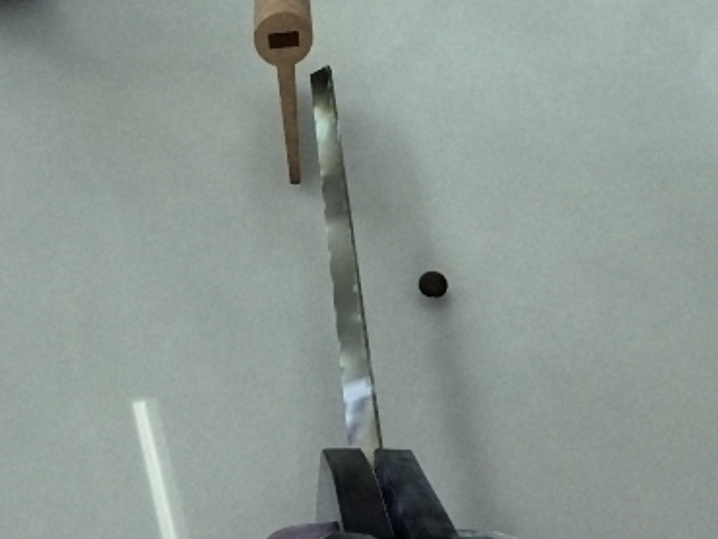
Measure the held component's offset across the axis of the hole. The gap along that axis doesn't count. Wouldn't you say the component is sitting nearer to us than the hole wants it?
No
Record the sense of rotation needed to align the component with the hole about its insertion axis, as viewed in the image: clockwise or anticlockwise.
clockwise
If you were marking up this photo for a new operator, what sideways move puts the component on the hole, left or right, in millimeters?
Left, 10 mm
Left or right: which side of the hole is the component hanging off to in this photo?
right
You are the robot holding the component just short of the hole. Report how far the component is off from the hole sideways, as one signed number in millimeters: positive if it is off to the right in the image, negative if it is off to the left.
+10 mm
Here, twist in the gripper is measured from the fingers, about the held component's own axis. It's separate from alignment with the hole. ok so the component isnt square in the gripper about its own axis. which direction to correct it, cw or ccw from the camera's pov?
cw
